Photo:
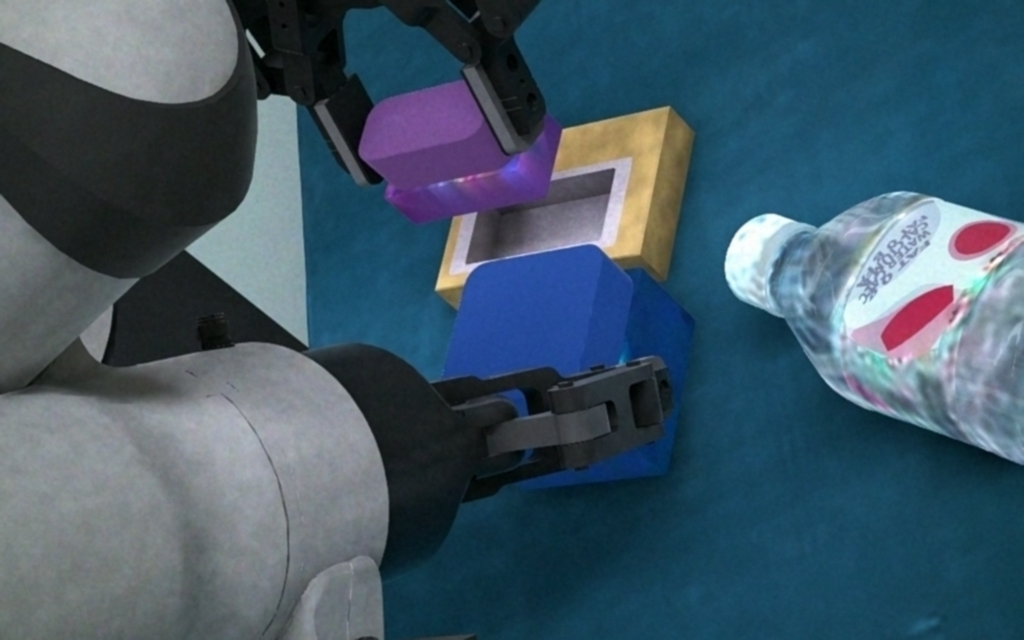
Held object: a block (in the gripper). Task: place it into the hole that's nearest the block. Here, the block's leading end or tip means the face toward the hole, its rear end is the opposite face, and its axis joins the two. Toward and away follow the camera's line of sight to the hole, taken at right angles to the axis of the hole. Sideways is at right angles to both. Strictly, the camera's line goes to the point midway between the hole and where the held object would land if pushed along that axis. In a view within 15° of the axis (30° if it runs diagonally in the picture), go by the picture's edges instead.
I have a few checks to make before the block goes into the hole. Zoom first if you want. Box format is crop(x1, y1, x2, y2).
crop(290, 0, 670, 380)
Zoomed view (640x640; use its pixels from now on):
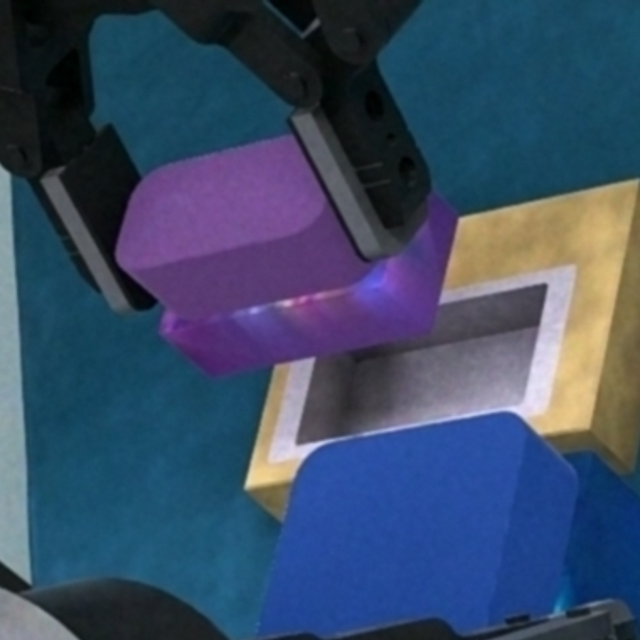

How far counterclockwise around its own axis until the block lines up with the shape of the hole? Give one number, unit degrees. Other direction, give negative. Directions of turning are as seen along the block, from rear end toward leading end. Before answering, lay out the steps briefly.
Across its leading end, its midline runs from (317, 356) to (347, 237)
Matched to the hole, that would run from (318, 356) to (346, 237)
So it's rolled about 1° clockwise
Final answer: 1

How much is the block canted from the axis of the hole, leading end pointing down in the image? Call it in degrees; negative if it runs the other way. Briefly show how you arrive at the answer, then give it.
Leading end at (332, 296)
30 mm back along its center line: (251, 222)
If it were straight, that would be at (253, 221)
The difference has a component of 2.3 px down in the image
At about 4.68 px/mm, that's 2.3 / 4.68 = 0.5 mm
Its rear end leans asin(0.5 / 30) = 1° that way, so its leading end points up in the image
Final answer: -1

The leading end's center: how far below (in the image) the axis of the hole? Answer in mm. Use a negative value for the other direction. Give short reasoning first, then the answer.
Leading end at (332, 296), hole at (420, 365)
Gap along the axis ≈ 33.2 mm
Pushed straight in, it lands at (415, 375)
Its miss has a component of 10.7 px down in the image
Scale that way ≈ 4.45 px/mm
Offset = 10.7 / 4.45 = 2.4 mm
Final answer: 2.4
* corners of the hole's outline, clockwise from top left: (322, 328), (549, 281), (523, 404), (293, 446)
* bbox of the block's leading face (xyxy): [207, 212, 460, 378]
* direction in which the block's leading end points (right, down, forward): [0.57, 0.49, 0.66]
